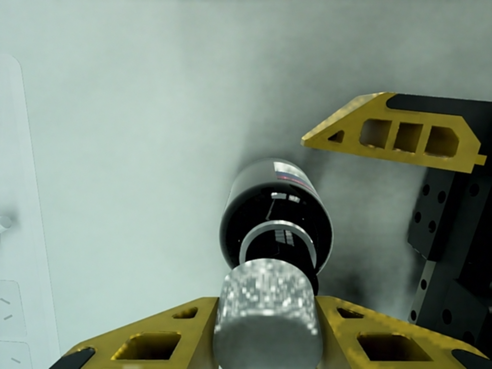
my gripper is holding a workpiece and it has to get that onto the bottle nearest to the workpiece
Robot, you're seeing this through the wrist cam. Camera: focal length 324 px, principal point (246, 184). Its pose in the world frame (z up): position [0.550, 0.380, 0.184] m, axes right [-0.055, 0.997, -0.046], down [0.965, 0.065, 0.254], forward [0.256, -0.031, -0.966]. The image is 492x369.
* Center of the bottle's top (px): (280, 287)
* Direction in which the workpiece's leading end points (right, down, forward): [0.04, -0.41, 0.91]
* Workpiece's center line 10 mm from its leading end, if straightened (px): (266, 317)
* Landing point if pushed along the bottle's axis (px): (266, 288)

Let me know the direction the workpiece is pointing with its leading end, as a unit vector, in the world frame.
[-0.16, -0.01, -0.99]

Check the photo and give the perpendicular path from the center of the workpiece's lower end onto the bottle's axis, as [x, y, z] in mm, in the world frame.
[-0.9, 4.3, 0.0]

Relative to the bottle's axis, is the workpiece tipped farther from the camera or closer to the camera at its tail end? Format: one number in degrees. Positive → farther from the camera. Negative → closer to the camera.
9

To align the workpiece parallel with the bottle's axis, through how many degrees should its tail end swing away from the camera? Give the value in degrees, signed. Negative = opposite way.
-9

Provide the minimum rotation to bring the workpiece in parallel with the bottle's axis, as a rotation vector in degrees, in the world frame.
[1, -9, 0]

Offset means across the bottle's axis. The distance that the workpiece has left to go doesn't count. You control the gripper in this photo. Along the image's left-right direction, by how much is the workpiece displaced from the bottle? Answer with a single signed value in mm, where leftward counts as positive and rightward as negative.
+4.4 mm

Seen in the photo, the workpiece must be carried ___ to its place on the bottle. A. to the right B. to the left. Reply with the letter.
A

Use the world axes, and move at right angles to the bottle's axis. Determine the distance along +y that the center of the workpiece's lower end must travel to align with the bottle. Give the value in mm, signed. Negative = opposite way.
4.3
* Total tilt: 9 deg
